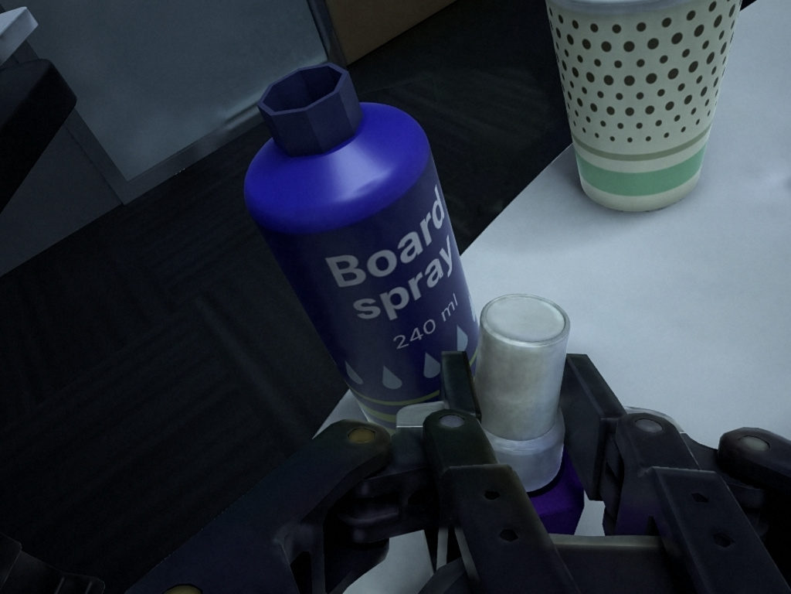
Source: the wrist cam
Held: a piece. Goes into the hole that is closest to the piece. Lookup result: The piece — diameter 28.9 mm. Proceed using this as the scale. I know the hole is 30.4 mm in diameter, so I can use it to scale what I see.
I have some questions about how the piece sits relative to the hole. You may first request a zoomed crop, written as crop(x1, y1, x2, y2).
crop(340, 240, 660, 560)
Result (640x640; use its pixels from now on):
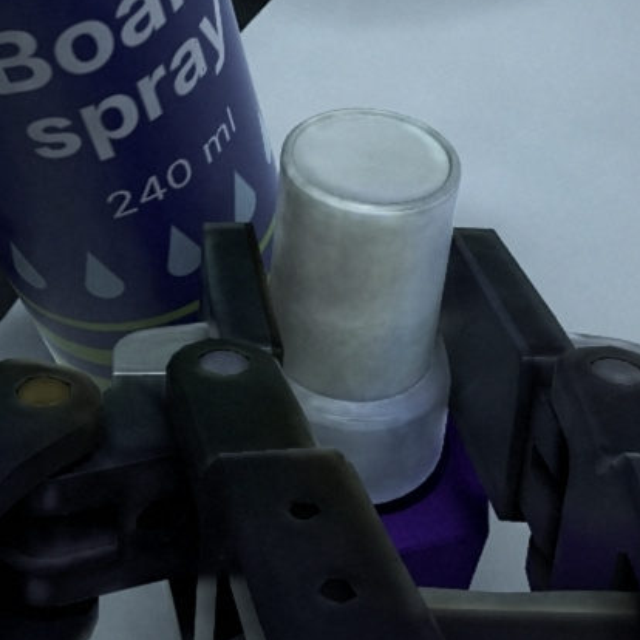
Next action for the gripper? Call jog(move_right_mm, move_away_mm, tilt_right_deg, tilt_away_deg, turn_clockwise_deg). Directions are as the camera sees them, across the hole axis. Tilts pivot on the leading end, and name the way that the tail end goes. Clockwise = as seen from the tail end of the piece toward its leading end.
jog(0.7, 1.6, 4, 0, 0)
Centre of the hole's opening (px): [341, 427]
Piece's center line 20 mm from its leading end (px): [350, 320]
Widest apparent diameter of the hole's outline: 220 px
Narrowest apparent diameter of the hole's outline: 158 px
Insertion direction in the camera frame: [-0.05, 0.82, 0.58]
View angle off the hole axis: 42.4 degrees
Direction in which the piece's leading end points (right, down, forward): [0.01, 0.83, 0.56]
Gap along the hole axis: 2.1 mm
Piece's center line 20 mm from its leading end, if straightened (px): [360, 322]
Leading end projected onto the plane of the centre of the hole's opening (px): [334, 434]
